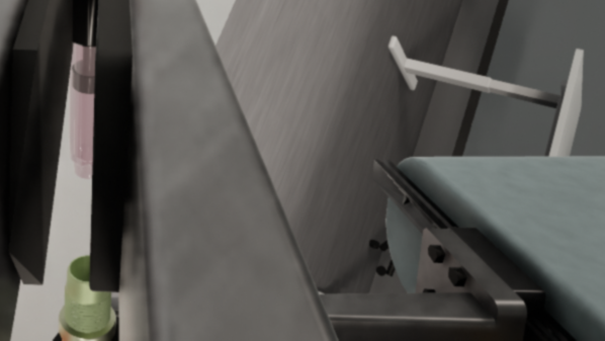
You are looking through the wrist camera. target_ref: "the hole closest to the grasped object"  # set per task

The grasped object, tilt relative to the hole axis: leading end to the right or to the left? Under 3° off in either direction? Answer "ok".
ok
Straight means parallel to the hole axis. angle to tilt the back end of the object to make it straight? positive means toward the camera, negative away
-13°
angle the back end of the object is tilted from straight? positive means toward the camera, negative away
+13°
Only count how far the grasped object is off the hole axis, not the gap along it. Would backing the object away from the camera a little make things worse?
Yes
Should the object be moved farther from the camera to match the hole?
No
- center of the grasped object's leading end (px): (87, 169)
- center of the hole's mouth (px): (88, 268)
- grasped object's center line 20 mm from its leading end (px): (89, 82)
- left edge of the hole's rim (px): (69, 268)
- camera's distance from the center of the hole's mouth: 12.1 cm
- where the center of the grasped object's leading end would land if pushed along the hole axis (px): (85, 248)
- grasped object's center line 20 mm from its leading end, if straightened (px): (90, 71)
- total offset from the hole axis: 6.0 mm
